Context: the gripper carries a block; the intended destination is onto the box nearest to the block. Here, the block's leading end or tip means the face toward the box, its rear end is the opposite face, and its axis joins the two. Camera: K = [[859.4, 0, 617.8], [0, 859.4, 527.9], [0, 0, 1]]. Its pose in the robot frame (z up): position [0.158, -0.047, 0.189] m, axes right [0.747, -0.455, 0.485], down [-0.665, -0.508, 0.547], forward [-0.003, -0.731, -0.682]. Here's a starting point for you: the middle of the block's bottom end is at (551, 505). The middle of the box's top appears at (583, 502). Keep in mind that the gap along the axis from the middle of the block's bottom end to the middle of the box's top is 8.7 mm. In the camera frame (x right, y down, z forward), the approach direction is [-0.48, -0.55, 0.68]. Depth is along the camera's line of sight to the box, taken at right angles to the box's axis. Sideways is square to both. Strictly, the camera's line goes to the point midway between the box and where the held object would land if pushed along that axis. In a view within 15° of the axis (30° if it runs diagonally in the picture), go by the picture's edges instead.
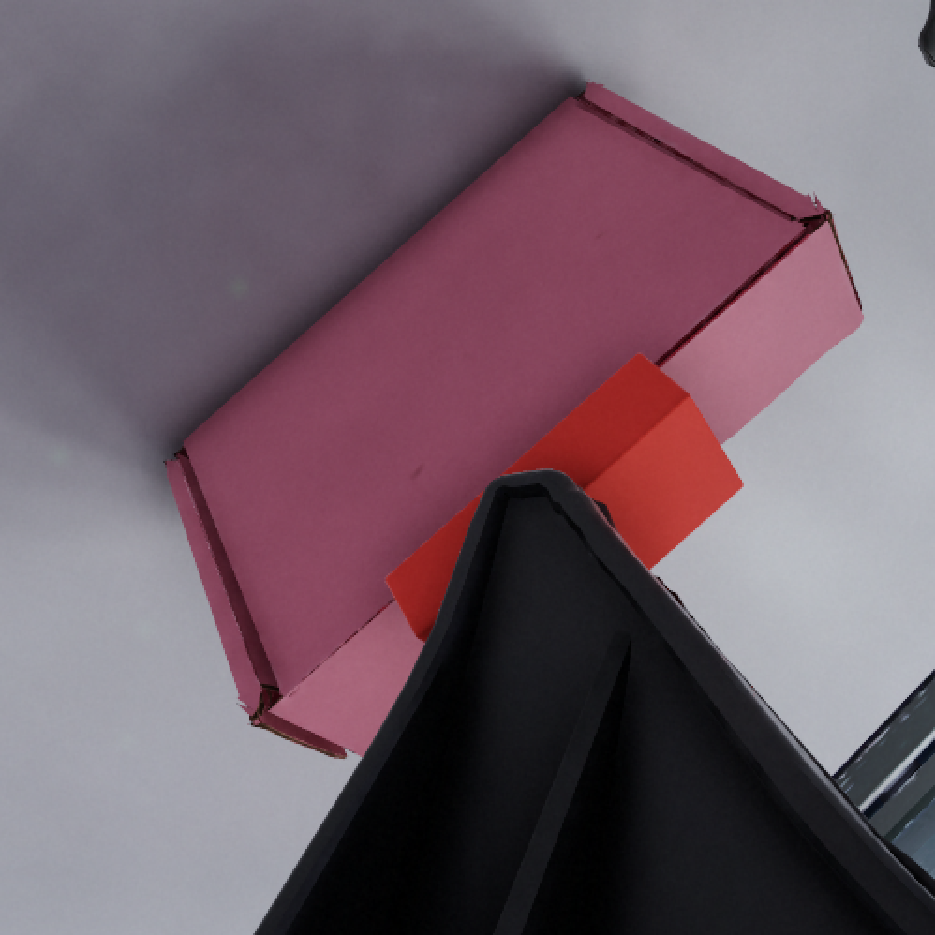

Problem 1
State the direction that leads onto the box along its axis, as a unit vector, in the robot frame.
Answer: [0.00, 0.00, -1.00]
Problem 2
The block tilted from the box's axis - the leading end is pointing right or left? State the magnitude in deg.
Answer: left, 0.3 degrees
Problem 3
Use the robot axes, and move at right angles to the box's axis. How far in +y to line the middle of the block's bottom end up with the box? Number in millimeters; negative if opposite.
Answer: -12.6
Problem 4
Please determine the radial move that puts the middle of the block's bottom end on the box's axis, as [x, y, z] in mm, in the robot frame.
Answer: [3.9, -12.6, 0.0]
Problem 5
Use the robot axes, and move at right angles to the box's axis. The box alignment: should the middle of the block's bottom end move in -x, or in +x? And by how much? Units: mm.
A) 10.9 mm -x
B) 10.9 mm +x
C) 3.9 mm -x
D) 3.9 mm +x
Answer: D
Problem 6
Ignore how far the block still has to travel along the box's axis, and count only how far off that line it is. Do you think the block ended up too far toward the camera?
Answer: Yes
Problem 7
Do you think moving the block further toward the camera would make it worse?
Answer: Yes
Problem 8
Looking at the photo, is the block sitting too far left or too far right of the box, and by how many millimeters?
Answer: Too far left, 4.4 mm
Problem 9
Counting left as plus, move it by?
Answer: -4.4 mm
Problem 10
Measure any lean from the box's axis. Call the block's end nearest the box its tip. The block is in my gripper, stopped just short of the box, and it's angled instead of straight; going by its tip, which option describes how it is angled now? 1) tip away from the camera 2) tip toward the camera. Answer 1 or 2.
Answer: 2
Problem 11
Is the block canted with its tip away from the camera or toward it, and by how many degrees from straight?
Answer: Tip toward the camera, 3.4°
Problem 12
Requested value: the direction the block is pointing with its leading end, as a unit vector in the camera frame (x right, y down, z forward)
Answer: [-0.51, -0.57, 0.64]
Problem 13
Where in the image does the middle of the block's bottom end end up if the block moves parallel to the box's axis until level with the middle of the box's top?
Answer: (528, 477)
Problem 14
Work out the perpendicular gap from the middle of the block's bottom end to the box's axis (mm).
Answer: 13.2 mm
